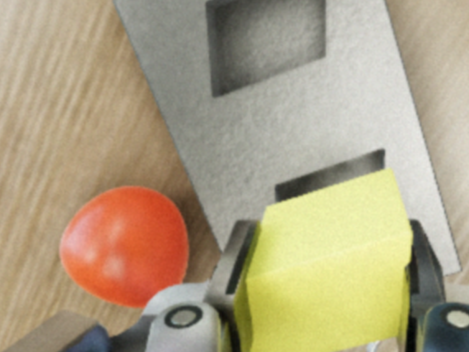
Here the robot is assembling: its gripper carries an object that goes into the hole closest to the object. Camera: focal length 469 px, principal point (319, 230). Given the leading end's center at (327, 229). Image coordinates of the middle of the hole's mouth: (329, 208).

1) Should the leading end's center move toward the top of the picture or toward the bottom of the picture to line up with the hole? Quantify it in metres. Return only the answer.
up, 0.0004 m

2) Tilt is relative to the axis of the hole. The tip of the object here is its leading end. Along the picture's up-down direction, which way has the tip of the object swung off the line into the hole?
Upward

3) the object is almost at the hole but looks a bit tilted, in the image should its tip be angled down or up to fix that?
its tip should be angled down.

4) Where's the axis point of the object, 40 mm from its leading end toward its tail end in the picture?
(325, 308)

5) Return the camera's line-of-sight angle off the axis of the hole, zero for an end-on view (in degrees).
14 degrees

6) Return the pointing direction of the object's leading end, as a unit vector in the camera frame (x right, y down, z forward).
[0.03, -0.46, 0.89]

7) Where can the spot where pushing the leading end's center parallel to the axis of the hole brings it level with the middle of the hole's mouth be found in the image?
(327, 209)

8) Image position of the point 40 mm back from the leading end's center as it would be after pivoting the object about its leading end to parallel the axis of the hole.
(327, 278)
